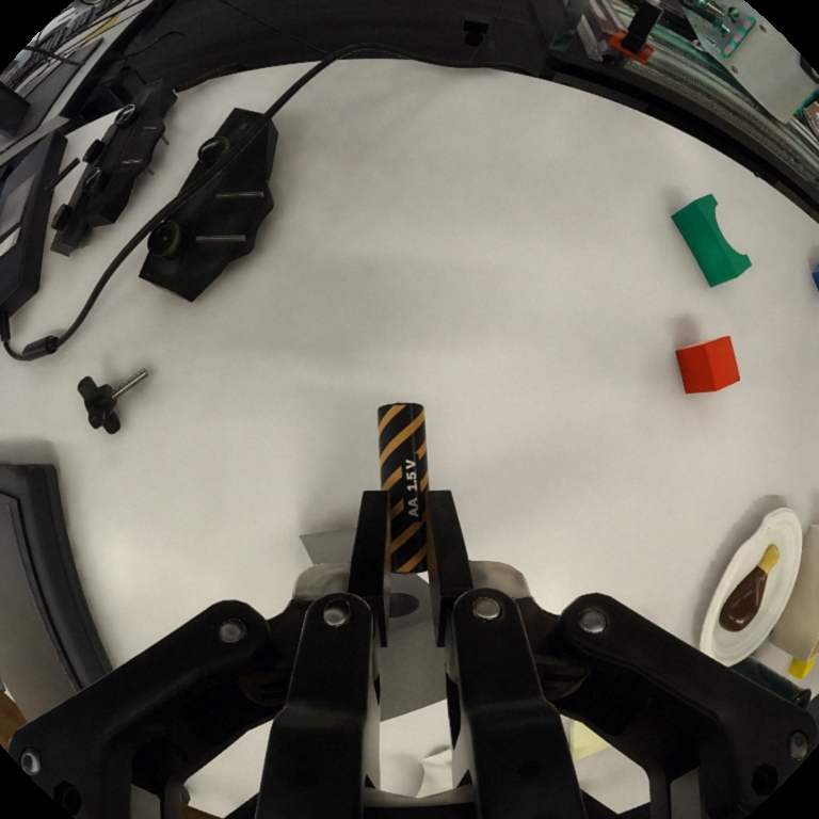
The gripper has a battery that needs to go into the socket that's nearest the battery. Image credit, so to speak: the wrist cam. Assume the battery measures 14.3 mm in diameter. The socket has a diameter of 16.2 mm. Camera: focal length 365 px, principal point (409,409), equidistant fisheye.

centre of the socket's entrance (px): (393,604)
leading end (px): (409,568)
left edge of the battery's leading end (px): (385,570)
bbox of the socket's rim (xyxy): [368, 592, 419, 617]
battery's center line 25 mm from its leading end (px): (404,486)
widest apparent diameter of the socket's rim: 52 px
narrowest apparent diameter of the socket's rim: 25 px
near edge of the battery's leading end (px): (410,574)
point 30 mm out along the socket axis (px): (386,515)
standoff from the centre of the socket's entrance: 13 mm
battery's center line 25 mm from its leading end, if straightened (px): (404,488)
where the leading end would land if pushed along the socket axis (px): (412,607)
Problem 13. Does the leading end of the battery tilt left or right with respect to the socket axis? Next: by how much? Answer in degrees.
1° left
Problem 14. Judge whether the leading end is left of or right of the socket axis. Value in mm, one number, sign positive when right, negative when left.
6
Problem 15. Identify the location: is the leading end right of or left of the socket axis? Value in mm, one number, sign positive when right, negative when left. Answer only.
6
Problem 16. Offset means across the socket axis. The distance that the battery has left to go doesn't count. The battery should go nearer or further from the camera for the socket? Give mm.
Further, 3 mm.
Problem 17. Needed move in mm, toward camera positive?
-3 mm
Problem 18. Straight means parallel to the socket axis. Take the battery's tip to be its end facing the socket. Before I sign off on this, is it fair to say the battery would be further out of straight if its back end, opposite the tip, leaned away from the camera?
Yes
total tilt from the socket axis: 11°
